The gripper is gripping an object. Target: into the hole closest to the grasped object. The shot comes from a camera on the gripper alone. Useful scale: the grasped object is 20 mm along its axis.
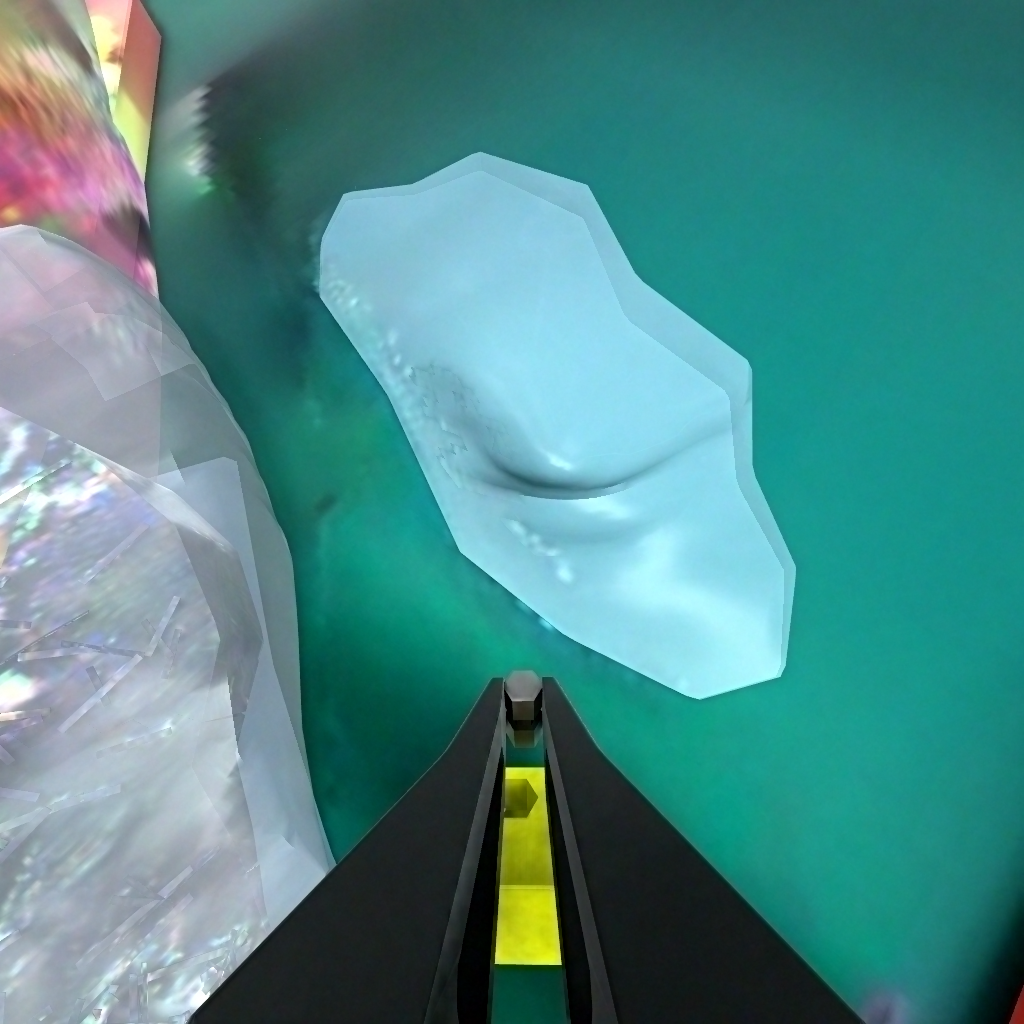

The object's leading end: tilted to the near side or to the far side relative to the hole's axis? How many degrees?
far side, 15°
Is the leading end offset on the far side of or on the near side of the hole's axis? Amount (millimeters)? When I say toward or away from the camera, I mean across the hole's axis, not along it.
near side, 0.5 mm
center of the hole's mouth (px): (514, 797)
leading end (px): (524, 732)
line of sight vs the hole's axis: 40°
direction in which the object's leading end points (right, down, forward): [0.04, 0.86, 0.51]
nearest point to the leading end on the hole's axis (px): (512, 731)
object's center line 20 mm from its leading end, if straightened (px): (522, 667)
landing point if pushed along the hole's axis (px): (526, 798)
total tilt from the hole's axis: 15°
